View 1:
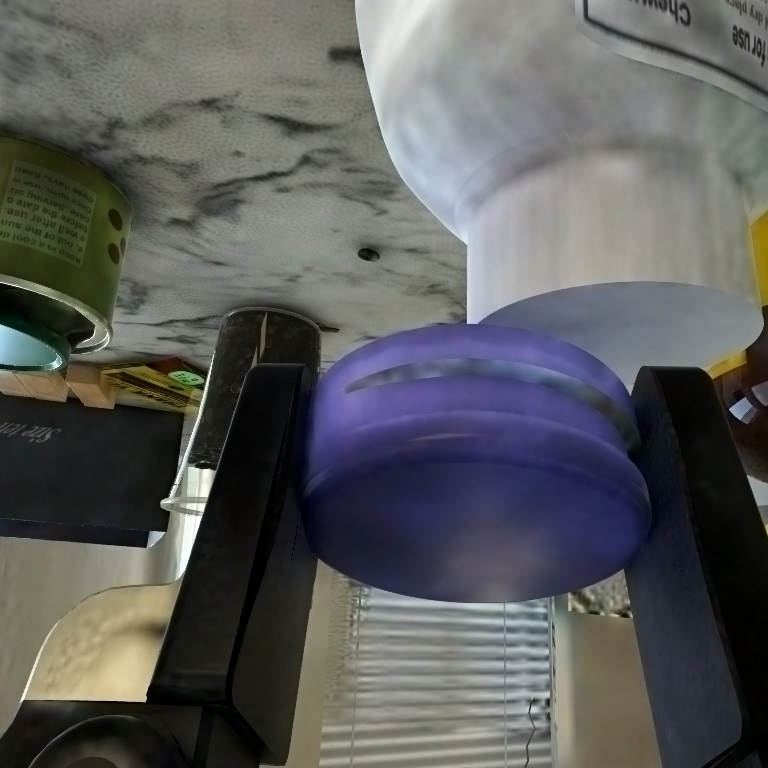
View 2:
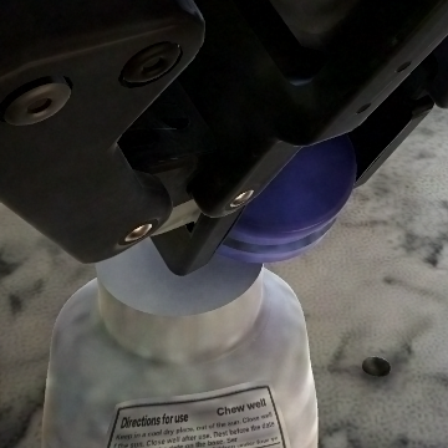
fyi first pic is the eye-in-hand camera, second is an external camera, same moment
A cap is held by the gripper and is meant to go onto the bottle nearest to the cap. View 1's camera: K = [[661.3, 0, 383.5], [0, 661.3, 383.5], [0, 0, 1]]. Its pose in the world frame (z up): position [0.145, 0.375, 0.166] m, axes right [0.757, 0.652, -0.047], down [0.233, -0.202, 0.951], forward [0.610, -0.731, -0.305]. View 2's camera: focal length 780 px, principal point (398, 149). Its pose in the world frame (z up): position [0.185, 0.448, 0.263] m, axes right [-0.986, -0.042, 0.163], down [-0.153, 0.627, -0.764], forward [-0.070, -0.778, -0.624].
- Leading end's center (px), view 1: (466, 430)
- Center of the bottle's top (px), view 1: (605, 344)
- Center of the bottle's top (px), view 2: (181, 250)
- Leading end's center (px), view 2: (251, 182)
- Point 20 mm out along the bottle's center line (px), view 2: (180, 182)
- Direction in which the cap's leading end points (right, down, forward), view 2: [-0.37, 0.54, 0.76]
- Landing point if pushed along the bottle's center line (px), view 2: (249, 219)
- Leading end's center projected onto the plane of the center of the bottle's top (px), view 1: (467, 342)
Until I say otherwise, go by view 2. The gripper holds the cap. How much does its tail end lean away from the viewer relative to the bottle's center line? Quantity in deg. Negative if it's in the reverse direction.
-16
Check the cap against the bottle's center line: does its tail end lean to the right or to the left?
Right
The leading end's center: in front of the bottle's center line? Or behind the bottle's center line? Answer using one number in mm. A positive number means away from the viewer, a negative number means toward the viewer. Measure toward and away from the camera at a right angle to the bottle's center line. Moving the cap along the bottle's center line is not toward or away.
10
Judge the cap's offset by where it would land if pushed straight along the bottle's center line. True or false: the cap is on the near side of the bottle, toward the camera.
False
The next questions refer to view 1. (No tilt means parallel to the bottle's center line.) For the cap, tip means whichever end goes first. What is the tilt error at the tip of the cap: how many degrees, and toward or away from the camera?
19° away from the camera
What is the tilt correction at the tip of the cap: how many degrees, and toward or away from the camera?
19° toward the camera
